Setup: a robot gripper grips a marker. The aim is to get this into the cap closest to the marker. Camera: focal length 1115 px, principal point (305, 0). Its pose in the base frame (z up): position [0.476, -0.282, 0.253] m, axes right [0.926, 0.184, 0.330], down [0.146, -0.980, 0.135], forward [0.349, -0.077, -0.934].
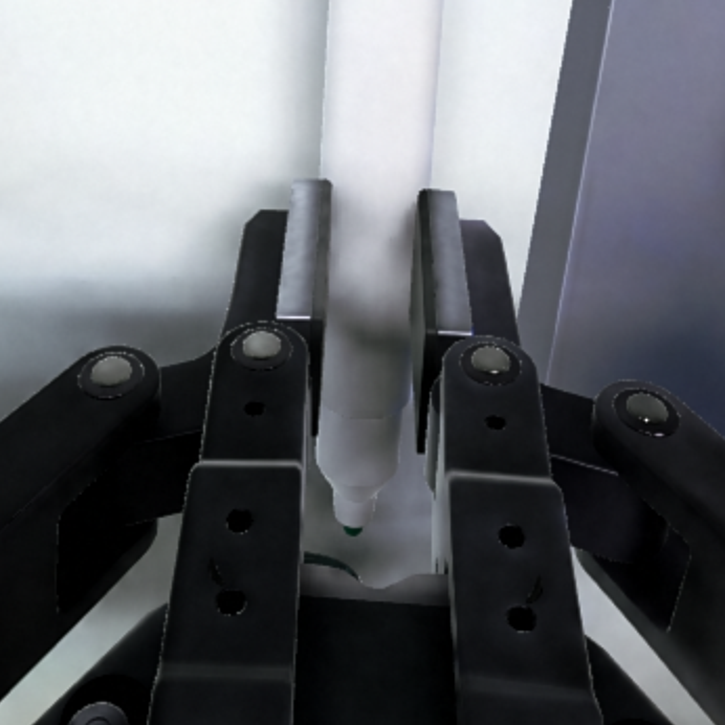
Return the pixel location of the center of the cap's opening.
(316, 579)
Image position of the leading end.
(352, 533)
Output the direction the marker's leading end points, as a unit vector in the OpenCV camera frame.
[-0.04, 0.96, 0.27]
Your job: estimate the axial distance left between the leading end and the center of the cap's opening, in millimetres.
10
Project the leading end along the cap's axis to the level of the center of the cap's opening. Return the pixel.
(345, 584)
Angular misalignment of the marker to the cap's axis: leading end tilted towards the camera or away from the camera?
away
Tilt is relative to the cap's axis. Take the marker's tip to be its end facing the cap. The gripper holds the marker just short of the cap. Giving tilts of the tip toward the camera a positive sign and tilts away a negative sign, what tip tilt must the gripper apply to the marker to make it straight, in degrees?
+11°
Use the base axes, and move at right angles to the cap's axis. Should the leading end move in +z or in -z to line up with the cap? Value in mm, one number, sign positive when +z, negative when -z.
-2
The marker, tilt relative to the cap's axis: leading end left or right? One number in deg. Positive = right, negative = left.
4
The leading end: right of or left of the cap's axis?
right
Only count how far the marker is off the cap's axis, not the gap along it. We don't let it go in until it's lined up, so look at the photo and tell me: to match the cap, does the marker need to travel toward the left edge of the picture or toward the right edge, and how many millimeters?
Toward the left edge, 5 mm
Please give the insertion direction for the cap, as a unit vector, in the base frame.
[0.06, -1.00, 0.01]
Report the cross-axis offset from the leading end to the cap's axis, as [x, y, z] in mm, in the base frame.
[-4.9, -0.3, -2.1]
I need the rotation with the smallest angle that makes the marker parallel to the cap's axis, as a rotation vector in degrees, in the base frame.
[-8, -1, -8]
